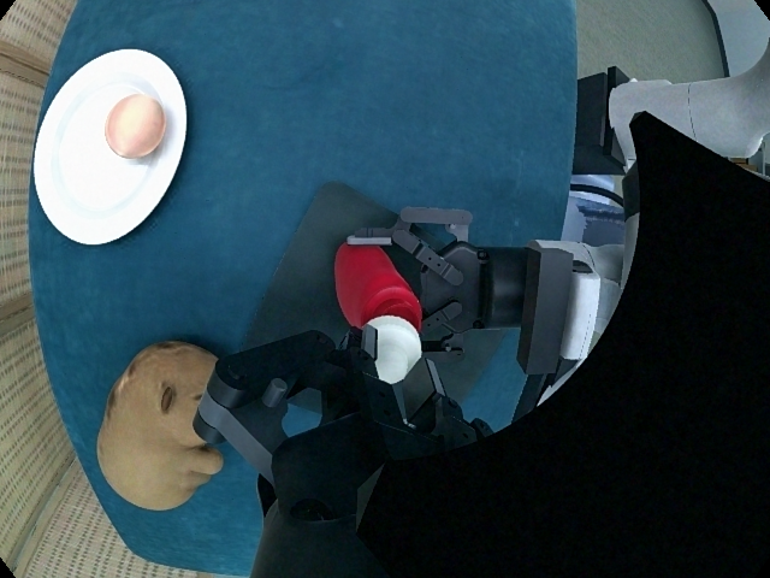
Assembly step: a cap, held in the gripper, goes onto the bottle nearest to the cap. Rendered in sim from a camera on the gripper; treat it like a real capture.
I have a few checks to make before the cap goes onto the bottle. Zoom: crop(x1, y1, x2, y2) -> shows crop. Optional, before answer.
crop(320, 240, 450, 370)
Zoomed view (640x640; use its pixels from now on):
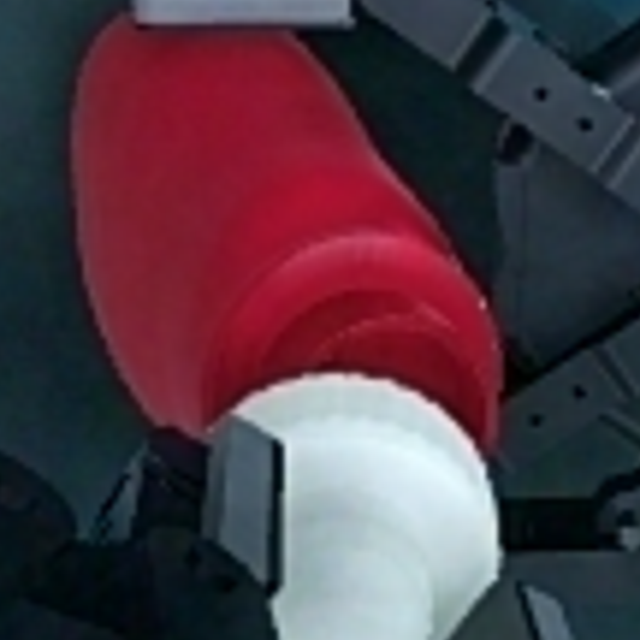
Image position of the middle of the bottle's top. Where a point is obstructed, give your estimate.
(389, 429)
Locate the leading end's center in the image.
(335, 519)
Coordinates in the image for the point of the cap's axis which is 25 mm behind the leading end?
(339, 622)
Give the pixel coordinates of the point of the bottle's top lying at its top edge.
(390, 315)
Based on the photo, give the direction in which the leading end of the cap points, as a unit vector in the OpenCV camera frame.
[-0.01, -0.28, 0.96]
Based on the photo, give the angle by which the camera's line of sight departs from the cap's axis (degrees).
26.5°
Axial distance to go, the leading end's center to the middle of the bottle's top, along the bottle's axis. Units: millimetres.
7 mm
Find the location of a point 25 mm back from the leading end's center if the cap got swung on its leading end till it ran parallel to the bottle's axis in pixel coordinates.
(399, 613)
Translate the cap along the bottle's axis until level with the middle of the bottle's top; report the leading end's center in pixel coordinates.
(318, 495)
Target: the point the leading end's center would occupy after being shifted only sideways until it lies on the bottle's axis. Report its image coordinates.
(408, 451)
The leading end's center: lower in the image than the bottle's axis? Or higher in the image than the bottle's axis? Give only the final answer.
Lower
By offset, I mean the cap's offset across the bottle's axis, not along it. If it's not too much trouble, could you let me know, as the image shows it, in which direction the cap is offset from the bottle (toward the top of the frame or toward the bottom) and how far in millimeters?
Toward the bottom of the frame, 8 mm
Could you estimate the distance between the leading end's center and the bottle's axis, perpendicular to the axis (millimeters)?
12 mm
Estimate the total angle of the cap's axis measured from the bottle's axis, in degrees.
15.0°
